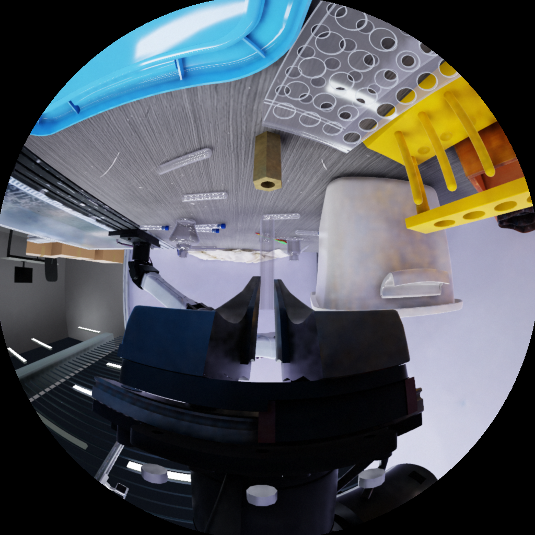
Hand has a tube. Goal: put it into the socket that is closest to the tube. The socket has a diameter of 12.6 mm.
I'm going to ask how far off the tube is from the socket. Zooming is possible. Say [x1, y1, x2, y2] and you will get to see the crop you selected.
[200, 170, 310, 280]
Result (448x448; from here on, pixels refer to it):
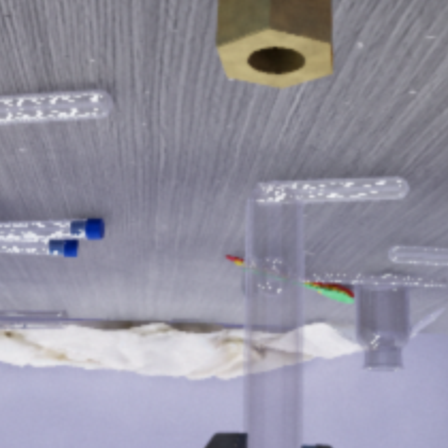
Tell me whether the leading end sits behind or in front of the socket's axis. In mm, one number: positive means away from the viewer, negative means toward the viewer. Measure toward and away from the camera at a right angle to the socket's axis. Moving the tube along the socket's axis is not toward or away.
0
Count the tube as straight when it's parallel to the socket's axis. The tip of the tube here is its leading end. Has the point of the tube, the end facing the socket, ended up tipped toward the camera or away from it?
Away from it
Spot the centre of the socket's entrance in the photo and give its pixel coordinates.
[276, 60]
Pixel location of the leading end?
[275, 182]
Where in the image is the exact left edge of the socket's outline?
[247, 60]
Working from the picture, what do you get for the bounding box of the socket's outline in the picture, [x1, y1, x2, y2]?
[247, 46, 305, 74]
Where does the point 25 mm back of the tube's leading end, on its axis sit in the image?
[274, 298]
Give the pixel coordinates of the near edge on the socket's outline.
[276, 46]
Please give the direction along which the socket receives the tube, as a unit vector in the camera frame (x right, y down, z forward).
[0.01, -1.00, 0.07]
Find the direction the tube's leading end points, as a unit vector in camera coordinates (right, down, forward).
[0.01, -0.99, 0.11]
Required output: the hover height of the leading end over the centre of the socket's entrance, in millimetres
29
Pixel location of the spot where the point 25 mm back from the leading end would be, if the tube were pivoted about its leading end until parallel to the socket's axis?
[274, 299]
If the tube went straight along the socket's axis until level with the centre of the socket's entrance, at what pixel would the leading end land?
[277, 61]
